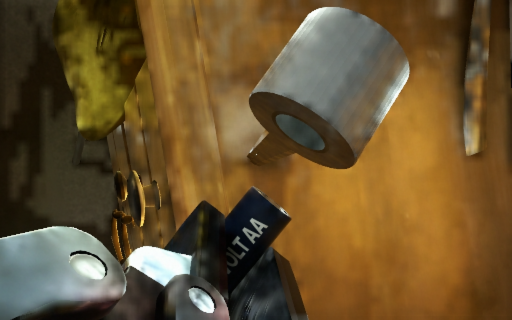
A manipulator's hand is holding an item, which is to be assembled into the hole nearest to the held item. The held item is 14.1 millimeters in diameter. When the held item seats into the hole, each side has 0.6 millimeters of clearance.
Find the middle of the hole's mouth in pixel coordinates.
(299, 132)
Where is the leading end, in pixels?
(272, 201)
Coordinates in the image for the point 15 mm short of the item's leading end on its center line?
(237, 243)
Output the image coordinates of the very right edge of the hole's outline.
(323, 148)
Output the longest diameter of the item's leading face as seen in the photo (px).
52 px
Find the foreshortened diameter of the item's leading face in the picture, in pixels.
4 px
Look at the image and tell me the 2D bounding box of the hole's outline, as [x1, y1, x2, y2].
[275, 114, 324, 150]
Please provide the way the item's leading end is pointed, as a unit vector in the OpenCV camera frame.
[0.63, -0.77, -0.02]
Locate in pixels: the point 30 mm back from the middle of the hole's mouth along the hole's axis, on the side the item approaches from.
(237, 225)
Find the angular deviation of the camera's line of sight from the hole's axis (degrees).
69.4 degrees
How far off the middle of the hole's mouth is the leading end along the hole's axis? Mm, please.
18.6 mm
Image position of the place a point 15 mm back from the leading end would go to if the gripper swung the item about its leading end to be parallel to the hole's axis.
(241, 248)
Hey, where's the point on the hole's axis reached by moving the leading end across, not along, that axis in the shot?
(261, 188)
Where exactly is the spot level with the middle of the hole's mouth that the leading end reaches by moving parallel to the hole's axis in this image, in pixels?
(308, 146)
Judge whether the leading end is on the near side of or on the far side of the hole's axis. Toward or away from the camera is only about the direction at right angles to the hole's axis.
Far side
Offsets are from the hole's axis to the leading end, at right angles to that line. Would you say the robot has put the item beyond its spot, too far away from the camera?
Yes
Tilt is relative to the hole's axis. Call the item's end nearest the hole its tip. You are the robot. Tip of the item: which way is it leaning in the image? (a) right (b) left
a
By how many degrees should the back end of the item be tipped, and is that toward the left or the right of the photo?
5.6°, toward the right.
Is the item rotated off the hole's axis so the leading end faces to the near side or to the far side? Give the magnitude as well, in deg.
Near side, 15.0 degrees
